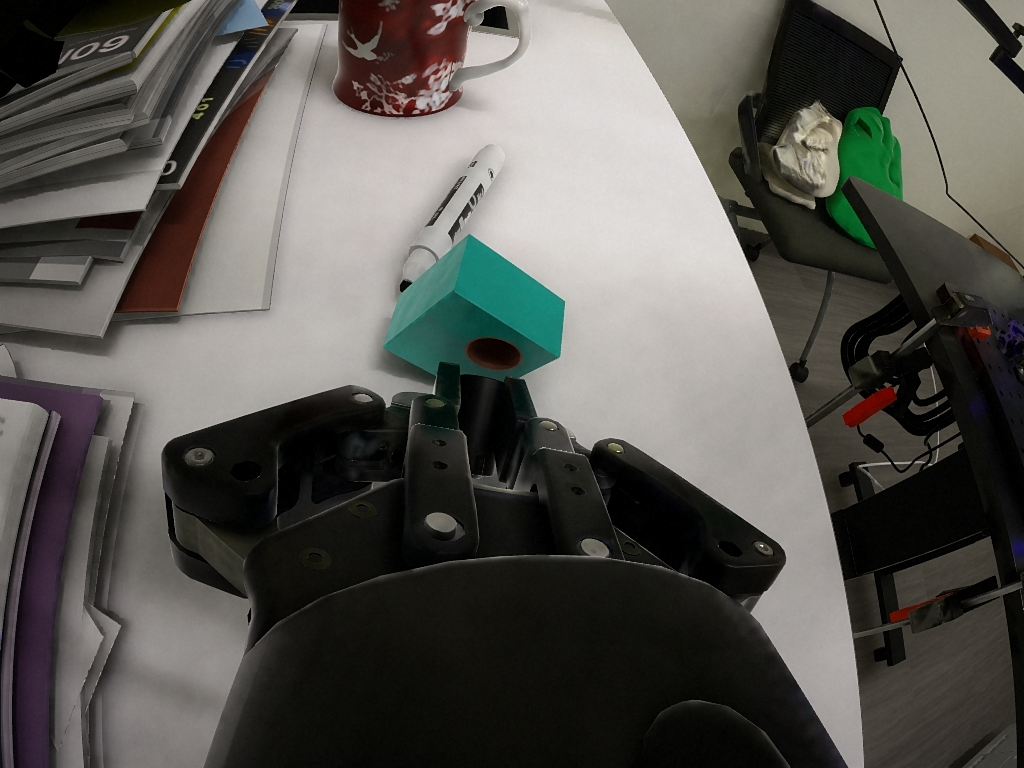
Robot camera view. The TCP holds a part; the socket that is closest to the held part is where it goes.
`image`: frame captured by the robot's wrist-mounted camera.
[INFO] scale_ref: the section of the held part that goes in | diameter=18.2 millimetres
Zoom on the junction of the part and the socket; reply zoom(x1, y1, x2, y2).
zoom(390, 280, 600, 490)
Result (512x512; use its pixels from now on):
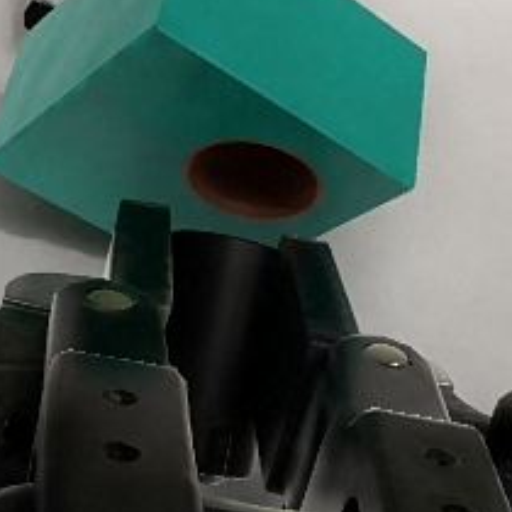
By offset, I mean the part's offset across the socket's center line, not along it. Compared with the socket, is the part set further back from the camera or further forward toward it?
Further back
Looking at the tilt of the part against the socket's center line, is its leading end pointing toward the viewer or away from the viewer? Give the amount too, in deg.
Toward, 23°
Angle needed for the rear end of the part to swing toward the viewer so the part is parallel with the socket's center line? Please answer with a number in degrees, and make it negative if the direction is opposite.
+23
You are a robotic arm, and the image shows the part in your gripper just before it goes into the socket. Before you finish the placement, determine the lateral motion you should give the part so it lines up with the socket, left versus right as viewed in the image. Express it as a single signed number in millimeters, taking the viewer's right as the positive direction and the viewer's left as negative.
+2 mm
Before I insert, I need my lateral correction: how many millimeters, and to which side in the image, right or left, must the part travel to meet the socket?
2 mm, right
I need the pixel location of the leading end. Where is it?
(227, 242)
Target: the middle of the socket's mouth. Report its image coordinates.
(252, 181)
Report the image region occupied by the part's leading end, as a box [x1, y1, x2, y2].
[169, 228, 285, 255]
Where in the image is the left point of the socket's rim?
(187, 169)
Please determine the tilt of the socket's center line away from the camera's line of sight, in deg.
56°
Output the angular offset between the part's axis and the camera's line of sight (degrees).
82°
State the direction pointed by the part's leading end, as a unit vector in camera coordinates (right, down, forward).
[0.18, -0.97, 0.14]
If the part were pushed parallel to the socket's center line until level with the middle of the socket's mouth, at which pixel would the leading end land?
(236, 196)
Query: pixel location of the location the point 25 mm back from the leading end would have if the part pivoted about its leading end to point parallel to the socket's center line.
(198, 403)
